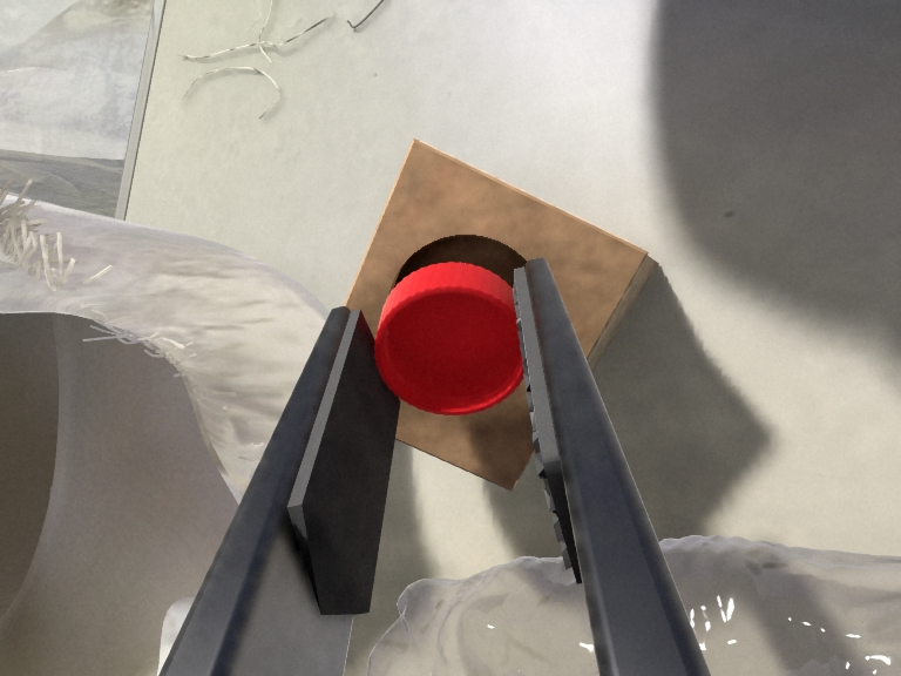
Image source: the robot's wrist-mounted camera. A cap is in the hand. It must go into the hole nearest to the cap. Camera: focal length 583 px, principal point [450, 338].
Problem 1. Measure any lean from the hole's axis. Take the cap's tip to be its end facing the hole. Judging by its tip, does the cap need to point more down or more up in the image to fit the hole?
down
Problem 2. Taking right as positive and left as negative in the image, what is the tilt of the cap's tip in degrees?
-2°
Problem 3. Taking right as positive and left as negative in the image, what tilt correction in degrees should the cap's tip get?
2°
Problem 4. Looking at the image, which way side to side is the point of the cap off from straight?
Left
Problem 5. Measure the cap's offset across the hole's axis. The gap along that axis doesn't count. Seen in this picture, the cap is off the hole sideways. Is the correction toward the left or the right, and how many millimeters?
Toward the right, 2 mm
